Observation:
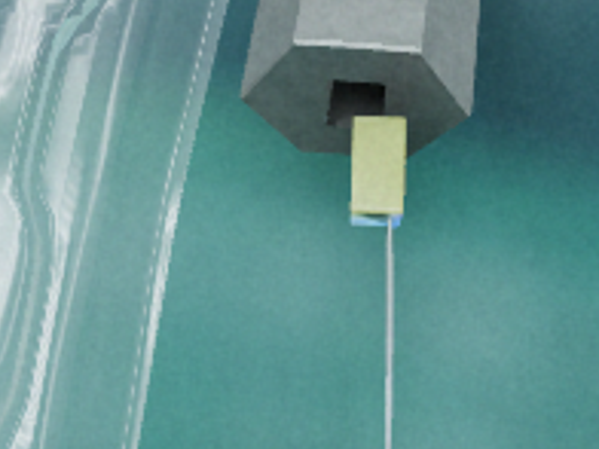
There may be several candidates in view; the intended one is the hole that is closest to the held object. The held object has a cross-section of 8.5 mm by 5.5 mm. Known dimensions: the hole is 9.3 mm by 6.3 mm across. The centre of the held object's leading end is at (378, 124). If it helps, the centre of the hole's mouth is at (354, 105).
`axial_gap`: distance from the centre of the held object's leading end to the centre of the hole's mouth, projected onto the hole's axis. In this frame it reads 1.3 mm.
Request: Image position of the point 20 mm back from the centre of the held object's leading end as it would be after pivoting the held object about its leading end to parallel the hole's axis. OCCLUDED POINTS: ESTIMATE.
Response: (361, 279)
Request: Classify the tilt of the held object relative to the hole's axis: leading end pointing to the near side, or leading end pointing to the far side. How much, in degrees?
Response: 19° to the near side
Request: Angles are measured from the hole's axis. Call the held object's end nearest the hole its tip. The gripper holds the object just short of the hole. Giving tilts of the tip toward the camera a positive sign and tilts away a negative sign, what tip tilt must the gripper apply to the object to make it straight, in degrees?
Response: -19°
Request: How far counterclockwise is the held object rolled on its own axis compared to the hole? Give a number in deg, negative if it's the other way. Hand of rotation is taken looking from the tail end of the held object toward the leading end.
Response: -1
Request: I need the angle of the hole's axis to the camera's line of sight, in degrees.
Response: 55
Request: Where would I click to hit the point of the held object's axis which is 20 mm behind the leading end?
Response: (373, 295)
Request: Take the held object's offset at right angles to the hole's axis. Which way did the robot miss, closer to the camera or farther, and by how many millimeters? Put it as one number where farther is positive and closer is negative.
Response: +1.4 mm
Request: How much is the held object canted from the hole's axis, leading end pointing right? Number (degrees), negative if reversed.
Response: -5
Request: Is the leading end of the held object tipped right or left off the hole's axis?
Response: Left
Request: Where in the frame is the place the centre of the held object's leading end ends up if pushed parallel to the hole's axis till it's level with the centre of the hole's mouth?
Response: (379, 115)
